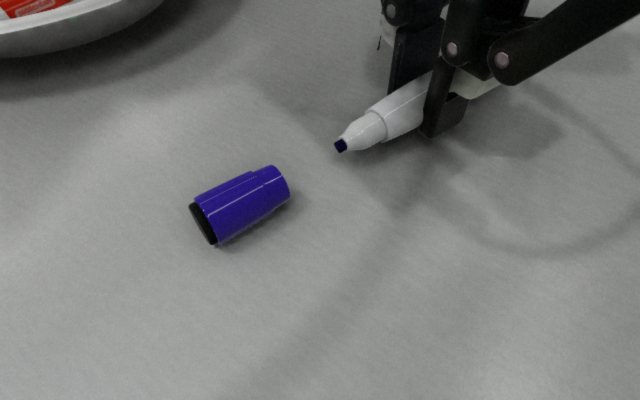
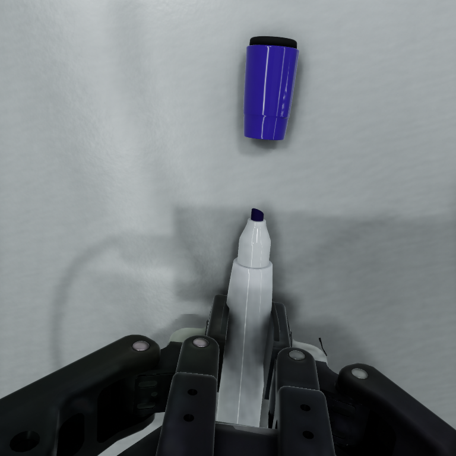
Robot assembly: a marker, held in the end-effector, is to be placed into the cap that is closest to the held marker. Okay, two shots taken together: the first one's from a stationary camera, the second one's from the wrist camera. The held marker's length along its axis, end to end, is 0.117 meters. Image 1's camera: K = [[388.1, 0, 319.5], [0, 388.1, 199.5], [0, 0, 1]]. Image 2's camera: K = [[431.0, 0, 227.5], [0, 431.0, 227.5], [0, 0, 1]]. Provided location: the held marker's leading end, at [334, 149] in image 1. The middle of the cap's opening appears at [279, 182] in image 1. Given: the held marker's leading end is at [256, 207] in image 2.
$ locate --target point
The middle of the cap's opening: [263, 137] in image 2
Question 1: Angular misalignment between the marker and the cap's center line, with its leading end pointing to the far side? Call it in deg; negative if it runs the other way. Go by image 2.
1

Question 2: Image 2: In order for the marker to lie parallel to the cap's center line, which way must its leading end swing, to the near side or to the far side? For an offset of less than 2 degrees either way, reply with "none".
none

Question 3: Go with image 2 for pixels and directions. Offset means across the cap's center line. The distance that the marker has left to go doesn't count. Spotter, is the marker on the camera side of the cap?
Yes

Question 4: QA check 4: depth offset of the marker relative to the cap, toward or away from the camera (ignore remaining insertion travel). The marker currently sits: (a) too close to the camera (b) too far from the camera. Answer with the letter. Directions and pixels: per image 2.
a

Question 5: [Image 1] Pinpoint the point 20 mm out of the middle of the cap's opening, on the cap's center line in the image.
[323, 158]

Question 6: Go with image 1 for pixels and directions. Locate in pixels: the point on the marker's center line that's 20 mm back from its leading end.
[373, 127]

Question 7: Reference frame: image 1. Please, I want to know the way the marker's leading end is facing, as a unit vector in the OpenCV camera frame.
[-0.80, 0.49, -0.34]

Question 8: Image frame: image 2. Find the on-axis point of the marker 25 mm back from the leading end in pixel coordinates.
[250, 270]

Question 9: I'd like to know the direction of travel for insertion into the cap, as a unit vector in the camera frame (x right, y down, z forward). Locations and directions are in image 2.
[0.08, -0.95, -0.29]

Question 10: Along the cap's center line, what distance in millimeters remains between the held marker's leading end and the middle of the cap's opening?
25.6 mm

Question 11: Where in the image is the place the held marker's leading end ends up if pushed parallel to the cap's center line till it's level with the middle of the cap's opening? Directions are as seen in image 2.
[263, 138]

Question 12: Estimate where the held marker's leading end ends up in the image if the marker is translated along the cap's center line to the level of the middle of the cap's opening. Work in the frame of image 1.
[279, 179]

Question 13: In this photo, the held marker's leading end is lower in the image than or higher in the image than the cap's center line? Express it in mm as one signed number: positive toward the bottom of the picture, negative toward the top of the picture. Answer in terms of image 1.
-1.0
